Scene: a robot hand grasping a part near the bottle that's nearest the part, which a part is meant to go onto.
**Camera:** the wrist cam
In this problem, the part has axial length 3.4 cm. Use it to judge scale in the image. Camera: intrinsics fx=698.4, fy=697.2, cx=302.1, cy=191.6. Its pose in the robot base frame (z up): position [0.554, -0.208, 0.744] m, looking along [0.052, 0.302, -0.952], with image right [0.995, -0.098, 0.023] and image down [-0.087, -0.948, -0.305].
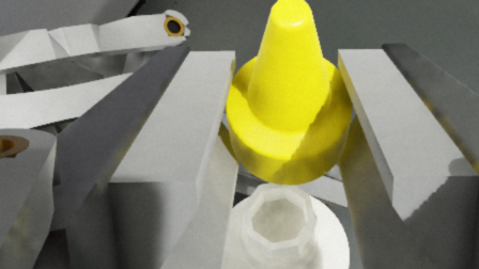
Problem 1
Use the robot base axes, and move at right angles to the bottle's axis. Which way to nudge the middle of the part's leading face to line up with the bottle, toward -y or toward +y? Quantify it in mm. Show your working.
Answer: Move to the right ≈ -2.0 mm, along [1.00, -0.08, 0.00]
Move away from the viewer ≈ -5.9 mm, along [0.08, 1.00, 0.00]
y: -2.0 × -0.08 + -5.9 × 1.0 = -5.7 mm
=> -y, 5.7 mm
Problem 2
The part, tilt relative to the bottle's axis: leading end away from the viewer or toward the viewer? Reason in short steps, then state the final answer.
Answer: Leading end at [288, 133]
30 mm back along its center line: [290, 29]
If it were straight, that would be at [289, 45]
The difference has a component of 16.2 px away from the viewer
At about 6.74 px/mm, that's 16.2 / 6.74 = 2.4 mm
Its top leans asin(2.4 / 30) = 5° that way, so its leading end points toward the viewer
=> Toward
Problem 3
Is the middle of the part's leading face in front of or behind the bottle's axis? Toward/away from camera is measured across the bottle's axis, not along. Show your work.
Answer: Leading end at [288, 133], bottle at [278, 214]
Gap along the axis ≈ 29.7 mm
Pushed straight on, it lands at [288, 187]
Its miss has a component of 26.5 px away from the viewer
Scale that way ≈ 4.53 px/mm
Offset = 26.5 / 4.53 = 5.8 mm
=> Behind
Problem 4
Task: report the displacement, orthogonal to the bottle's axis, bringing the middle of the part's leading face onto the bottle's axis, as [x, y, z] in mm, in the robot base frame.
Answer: [-2.5, -5.7, 0.0]
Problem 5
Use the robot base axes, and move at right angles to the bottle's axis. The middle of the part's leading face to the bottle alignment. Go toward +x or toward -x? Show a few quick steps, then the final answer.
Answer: Move to the right ≈ -2.0 mm, along [1.00, -0.08, 0.00]
Move away from the viewer ≈ -5.9 mm, along [0.08, 1.00, 0.00]
x: -2.0 × 1.0 + -5.9 × 0.08 = -2.5 mm
=> -x
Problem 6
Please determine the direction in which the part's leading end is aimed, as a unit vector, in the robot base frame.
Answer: [-0.01, -0.08, -1.00]
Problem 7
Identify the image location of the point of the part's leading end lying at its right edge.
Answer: [346, 133]
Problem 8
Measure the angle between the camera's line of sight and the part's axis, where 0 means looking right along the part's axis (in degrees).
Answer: 27°
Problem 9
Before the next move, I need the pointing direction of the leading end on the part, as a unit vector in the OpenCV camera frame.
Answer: [-0.03, 0.38, 0.92]
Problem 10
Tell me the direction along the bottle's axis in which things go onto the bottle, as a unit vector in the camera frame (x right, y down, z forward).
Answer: [-0.02, 0.31, 0.95]
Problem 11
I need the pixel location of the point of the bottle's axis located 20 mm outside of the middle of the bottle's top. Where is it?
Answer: [277, 184]
